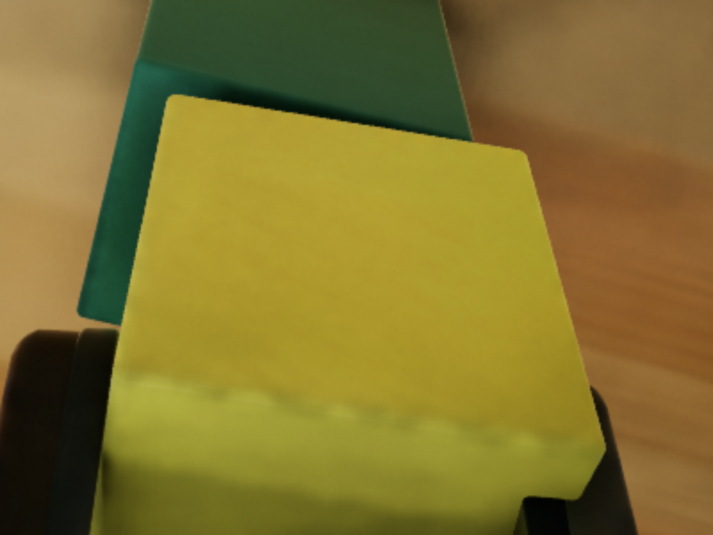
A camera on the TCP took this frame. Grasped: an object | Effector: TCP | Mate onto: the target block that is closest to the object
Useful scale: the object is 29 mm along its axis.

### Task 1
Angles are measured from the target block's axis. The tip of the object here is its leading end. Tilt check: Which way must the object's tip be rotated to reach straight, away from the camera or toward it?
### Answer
The tip must be rotated 2.0° away from the camera.

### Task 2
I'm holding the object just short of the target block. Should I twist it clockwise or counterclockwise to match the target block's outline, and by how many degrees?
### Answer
Clockwise, 5.3 degrees.

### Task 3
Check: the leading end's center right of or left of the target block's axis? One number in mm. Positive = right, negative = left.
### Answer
4.5

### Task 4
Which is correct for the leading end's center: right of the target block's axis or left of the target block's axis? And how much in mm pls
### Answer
Right, 4.5 mm

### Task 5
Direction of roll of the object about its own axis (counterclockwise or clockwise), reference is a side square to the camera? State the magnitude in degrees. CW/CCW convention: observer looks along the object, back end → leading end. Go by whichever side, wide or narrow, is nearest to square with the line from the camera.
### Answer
Clockwise, 11.3 deg

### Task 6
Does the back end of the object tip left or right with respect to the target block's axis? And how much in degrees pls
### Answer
Left, 0.6 deg

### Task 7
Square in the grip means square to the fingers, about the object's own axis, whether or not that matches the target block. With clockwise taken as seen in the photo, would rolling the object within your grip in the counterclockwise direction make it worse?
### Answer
No

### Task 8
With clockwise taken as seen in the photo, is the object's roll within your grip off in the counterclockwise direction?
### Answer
No

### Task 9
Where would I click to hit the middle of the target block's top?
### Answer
(262, 238)

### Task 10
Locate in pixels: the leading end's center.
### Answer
(313, 252)

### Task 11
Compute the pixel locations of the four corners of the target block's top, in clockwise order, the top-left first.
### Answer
(133, 59), (481, 144), (369, 385), (72, 320)

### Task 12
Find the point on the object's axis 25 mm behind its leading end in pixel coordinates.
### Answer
(314, 501)

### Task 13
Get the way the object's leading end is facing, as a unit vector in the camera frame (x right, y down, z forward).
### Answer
[0.06, -0.56, 0.83]

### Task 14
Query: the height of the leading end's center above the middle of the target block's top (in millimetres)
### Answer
2.3 mm

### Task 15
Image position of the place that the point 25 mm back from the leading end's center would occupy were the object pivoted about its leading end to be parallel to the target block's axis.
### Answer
(318, 493)

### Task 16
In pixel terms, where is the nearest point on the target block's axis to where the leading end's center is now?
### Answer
(261, 254)

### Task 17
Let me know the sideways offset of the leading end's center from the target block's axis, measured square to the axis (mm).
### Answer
4.5 mm
